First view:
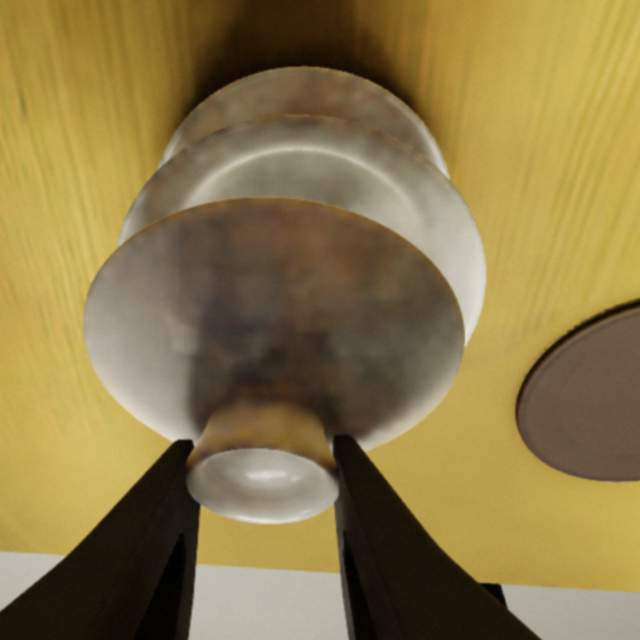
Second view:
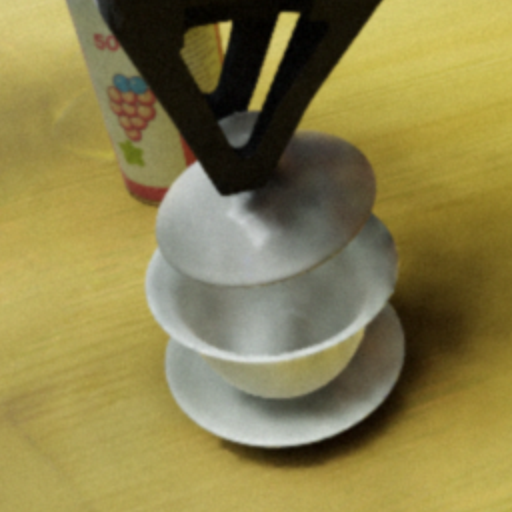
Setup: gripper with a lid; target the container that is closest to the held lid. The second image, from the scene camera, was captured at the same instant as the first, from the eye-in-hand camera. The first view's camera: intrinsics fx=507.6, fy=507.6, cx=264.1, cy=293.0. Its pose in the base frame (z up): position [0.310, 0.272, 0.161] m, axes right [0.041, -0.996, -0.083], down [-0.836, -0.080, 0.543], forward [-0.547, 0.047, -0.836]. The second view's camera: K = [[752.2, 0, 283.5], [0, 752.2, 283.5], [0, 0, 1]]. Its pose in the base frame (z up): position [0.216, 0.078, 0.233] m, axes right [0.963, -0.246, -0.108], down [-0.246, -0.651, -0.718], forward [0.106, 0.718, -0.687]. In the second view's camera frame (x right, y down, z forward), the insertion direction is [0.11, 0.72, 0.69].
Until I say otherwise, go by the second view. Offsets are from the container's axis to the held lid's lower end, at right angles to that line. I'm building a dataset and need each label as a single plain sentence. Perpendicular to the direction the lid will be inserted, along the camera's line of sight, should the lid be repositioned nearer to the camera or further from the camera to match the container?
It should be repositioned nearer to the camera.

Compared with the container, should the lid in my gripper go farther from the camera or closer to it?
It should go closer to the camera.

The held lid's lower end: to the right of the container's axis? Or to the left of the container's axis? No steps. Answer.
Right

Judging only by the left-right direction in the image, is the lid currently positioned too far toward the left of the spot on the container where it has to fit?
No

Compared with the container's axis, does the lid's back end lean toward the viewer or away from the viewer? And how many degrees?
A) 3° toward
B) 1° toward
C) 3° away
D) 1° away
A

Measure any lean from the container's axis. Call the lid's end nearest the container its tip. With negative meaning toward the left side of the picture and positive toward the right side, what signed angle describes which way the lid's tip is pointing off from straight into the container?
+8°

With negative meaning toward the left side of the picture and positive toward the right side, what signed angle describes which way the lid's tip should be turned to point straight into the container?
-8°
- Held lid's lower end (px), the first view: (270, 355)
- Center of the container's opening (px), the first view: (295, 302)
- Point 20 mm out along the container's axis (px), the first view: (292, 356)
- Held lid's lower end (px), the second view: (264, 204)
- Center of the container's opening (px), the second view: (270, 264)
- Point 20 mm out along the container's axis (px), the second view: (263, 219)
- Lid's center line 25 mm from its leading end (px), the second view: (243, 144)
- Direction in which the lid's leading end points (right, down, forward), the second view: [0.23, 0.66, 0.72]
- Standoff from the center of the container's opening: 22.3 mm
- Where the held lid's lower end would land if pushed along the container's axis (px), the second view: (272, 255)
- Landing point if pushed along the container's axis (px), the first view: (277, 295)

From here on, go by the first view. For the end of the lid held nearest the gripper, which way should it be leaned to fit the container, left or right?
left
